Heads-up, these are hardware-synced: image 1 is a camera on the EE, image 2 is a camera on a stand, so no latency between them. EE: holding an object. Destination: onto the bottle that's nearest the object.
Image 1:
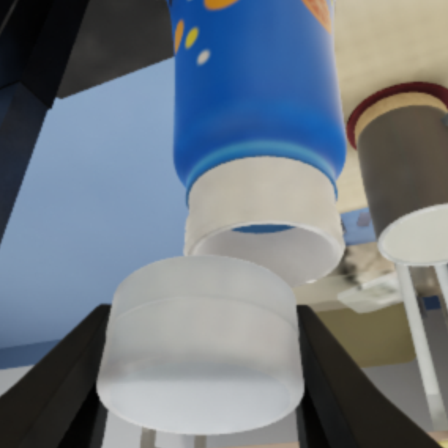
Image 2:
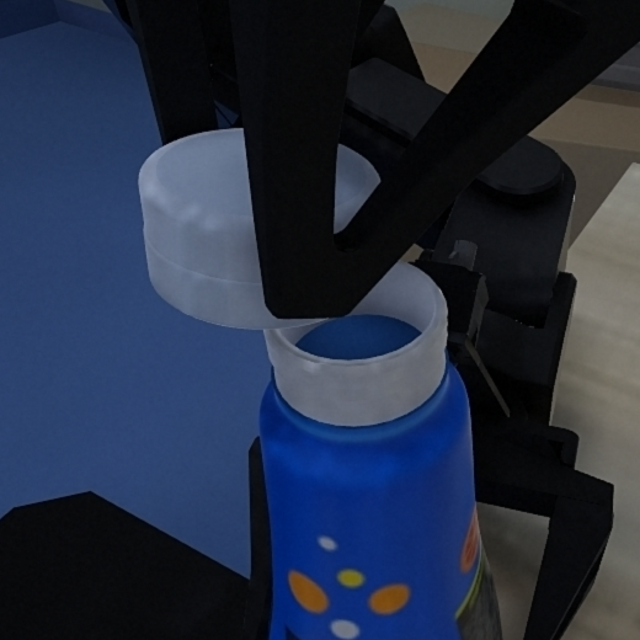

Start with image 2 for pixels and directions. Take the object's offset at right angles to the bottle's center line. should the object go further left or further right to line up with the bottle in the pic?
further right
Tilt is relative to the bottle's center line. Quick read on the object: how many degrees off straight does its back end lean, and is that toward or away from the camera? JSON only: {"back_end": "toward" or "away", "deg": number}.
{"back_end": "away", "deg": 3.5}
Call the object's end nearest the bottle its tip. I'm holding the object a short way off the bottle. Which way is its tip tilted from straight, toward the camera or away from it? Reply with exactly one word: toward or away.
toward
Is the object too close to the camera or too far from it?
Too far
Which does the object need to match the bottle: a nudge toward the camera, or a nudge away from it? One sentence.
It needs a nudge toward the camera.
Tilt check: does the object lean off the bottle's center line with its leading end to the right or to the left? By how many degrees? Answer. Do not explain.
Left, 7.5°
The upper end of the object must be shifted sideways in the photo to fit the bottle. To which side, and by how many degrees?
Left, 7.5°
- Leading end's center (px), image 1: (205, 306)
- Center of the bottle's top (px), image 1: (264, 259)
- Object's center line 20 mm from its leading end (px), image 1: (200, 401)
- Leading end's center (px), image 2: (267, 266)
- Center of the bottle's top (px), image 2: (355, 305)
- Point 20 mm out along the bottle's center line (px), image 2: (347, 217)
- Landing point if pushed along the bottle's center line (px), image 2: (272, 291)
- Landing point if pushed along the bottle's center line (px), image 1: (206, 281)
